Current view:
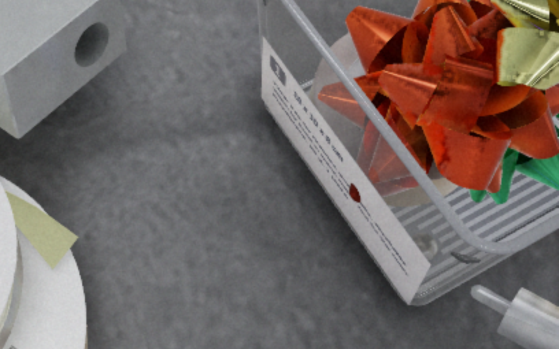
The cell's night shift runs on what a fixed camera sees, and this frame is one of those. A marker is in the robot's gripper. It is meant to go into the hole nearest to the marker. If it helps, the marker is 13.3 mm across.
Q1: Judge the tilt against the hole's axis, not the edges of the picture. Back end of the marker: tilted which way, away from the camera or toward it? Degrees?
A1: Away from the camera, 5.6°

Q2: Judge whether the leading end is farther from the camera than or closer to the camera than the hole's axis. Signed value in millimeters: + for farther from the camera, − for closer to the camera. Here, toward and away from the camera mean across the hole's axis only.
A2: -2.9

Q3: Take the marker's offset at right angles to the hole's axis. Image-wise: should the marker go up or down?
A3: Up
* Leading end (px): [471, 288]
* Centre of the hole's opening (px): [91, 44]
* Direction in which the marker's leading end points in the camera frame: [-0.78, -0.44, 0.44]
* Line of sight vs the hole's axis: 55.4 degrees
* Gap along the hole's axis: 122.6 mm
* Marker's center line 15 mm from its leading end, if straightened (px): [535, 325]
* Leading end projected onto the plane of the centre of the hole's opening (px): [78, 55]
